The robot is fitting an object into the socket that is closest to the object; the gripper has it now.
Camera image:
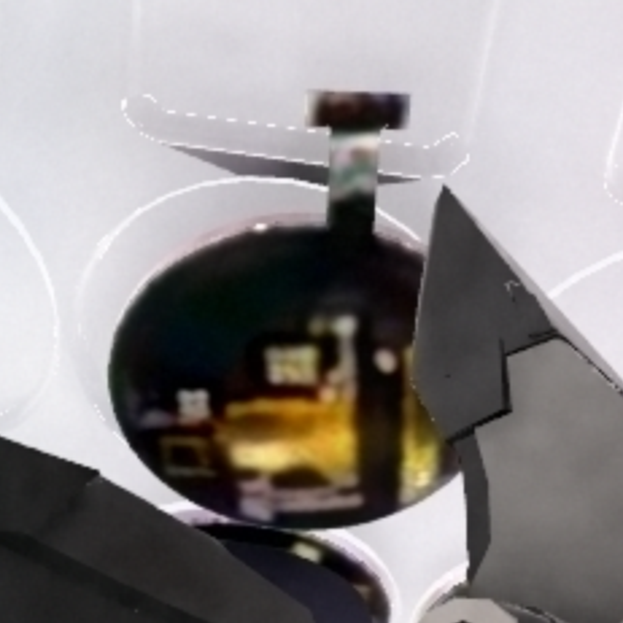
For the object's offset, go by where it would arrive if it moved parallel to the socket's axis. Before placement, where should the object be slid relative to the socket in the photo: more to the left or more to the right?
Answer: It should be slid more to the left.
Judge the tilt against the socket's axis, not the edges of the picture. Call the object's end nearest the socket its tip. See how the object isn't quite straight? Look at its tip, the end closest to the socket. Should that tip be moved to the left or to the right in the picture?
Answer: Right
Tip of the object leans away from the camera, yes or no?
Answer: Yes
